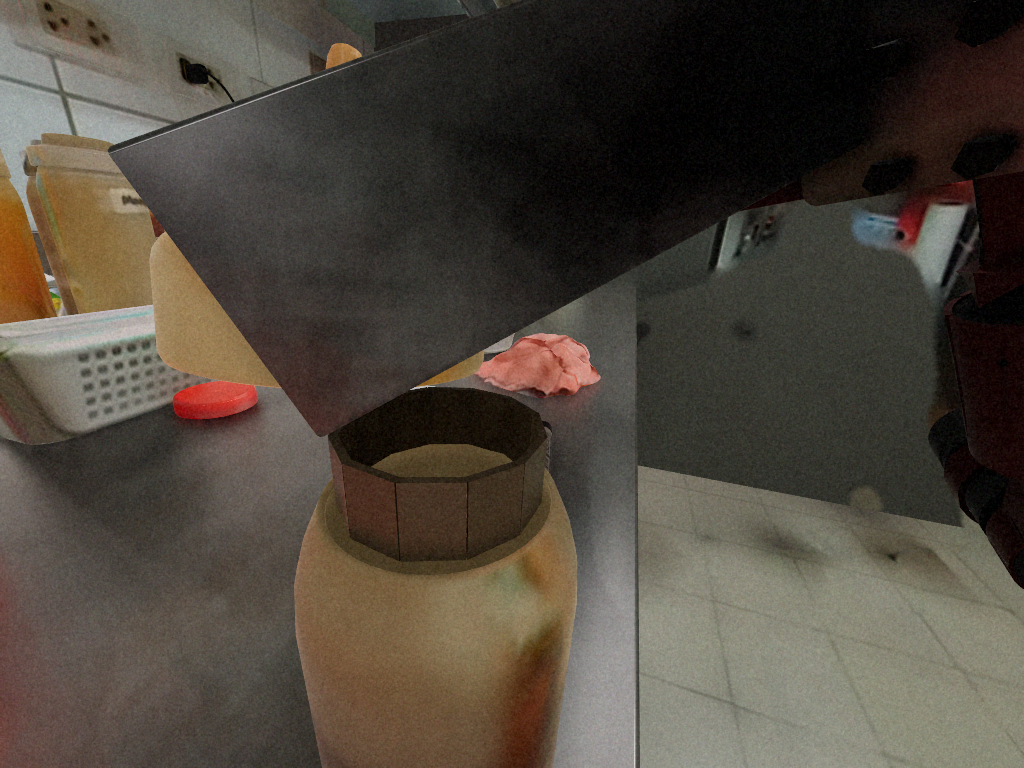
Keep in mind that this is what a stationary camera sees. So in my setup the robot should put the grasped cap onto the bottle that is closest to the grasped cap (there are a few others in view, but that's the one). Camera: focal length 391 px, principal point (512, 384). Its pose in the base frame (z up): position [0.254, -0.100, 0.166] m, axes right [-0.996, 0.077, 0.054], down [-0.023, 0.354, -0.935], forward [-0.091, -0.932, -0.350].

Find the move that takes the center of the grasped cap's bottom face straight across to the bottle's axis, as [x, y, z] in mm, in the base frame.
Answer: [-14.5, -3.1, 0.0]
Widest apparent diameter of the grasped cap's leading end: 324 px
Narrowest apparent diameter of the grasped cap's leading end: 54 px
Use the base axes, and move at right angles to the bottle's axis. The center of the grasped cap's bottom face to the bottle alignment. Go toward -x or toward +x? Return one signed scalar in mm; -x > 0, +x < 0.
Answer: 14.5
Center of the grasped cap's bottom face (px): (344, 358)
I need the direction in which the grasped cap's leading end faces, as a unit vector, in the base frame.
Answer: [0.06, 0.14, -0.99]
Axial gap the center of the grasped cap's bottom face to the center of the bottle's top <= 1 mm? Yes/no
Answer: No
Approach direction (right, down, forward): [-0.05, 0.94, 0.35]
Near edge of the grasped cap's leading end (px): (323, 393)
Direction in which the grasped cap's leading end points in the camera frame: [-0.10, 0.97, 0.21]
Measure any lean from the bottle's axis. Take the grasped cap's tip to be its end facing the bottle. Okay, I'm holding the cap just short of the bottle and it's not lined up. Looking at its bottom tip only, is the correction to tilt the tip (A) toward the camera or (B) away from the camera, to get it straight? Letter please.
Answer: B
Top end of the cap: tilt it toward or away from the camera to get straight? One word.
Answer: toward
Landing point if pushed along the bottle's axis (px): (351, 430)
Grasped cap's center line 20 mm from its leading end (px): (345, 219)
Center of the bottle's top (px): (442, 423)
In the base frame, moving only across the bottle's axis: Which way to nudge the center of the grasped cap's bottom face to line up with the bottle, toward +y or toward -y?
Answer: -y
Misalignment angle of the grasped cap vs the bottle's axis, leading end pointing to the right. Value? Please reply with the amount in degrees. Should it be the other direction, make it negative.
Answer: -5
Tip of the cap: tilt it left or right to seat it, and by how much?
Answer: Right by 5°
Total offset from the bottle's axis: 14.9 mm
